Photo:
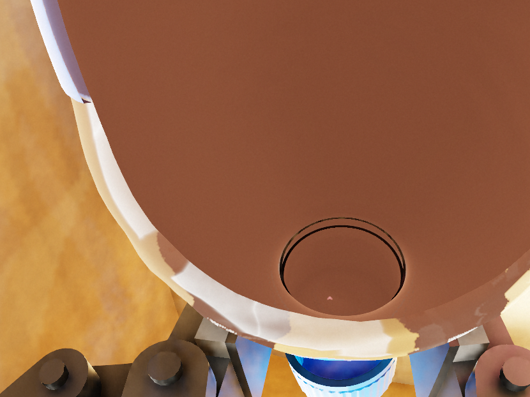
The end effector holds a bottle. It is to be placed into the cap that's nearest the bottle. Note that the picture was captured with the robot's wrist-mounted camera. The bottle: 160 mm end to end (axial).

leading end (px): [340, 310]
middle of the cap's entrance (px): [340, 334]
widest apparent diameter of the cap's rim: 101 px
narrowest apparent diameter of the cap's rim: 82 px
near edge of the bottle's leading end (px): [346, 357]
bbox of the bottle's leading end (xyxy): [289, 268, 390, 357]
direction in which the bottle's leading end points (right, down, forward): [0.04, 0.67, 0.74]
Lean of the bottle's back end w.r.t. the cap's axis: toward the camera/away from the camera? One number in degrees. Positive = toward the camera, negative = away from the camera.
12
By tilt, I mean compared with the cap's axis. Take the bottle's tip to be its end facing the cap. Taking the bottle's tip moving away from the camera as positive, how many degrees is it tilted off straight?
12°
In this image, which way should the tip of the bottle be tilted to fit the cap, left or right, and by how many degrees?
Right, 5 degrees
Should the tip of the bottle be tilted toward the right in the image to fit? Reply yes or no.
yes
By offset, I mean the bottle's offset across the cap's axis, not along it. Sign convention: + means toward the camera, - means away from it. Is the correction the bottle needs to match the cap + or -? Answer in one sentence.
The correction is +.
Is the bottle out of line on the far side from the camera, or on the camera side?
On the far side from the camera, 3.5 mm.
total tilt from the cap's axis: 13°
